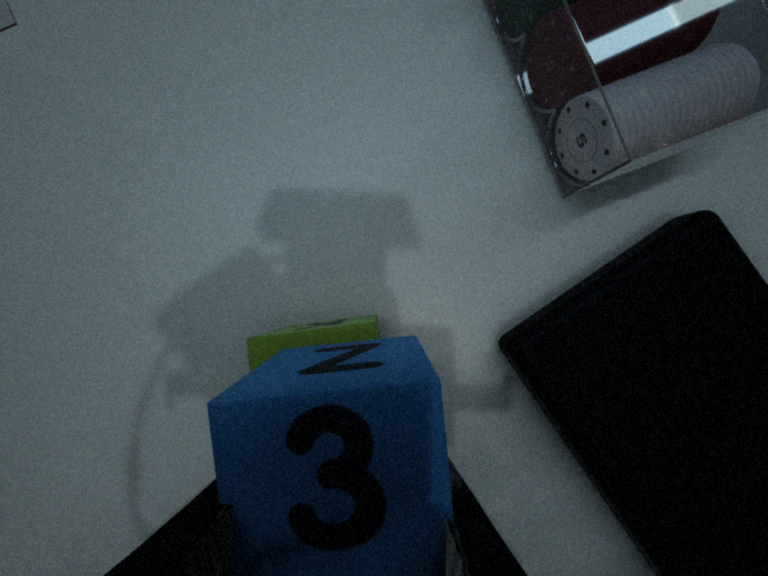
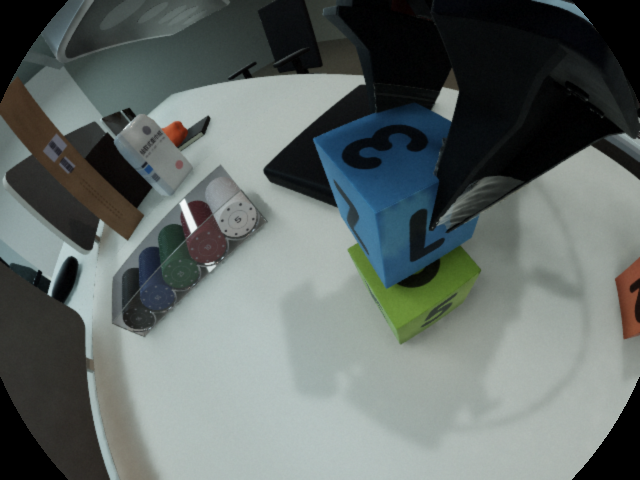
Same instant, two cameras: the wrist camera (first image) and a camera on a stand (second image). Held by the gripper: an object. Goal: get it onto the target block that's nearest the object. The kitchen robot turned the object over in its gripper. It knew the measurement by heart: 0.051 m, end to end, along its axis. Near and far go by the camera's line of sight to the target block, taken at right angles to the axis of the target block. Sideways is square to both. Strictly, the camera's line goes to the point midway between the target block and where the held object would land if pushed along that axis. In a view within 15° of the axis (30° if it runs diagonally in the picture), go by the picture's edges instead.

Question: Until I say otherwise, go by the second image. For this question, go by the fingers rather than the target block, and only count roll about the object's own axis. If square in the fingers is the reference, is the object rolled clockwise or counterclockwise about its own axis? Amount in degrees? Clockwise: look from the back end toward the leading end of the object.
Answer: Counterclockwise, 8.6°
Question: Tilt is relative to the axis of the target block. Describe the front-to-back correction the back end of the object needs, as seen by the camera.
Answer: Leaning toward the camera
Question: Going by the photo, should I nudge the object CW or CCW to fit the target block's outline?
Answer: Nudge it 1.7° CCW.
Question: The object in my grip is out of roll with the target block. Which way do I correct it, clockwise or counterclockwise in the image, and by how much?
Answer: Counterclockwise, by 1.7°.
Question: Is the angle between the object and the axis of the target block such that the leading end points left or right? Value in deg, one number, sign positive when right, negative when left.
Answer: -2.9
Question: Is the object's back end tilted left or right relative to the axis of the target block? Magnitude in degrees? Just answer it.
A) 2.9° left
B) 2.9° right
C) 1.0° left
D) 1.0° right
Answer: B
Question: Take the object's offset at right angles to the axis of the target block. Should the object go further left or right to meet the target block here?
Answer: right
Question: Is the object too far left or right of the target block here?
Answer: left
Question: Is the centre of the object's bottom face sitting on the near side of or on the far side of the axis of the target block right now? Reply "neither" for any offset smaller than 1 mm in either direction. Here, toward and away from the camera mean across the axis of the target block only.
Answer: Far side
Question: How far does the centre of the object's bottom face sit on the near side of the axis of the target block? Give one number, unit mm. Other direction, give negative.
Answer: -16
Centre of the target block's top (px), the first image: [317, 393]
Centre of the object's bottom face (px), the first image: [356, 408]
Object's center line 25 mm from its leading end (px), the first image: [348, 444]
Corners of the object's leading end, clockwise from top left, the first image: [281, 348], [416, 334], [429, 467], [297, 481]
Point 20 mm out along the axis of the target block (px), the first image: [305, 412]
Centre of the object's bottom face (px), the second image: [404, 226]
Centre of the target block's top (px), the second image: [412, 259]
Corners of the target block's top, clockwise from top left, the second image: [346, 248], [421, 203], [482, 270], [396, 330]
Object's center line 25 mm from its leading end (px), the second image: [403, 190]
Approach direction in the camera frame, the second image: [0.34, 0.53, 0.78]
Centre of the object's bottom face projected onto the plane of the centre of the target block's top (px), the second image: [405, 233]
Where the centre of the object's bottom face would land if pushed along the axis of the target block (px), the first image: [357, 403]
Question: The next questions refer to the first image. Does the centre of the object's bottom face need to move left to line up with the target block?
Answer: Yes
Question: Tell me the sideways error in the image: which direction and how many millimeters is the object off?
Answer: Right, 16 mm
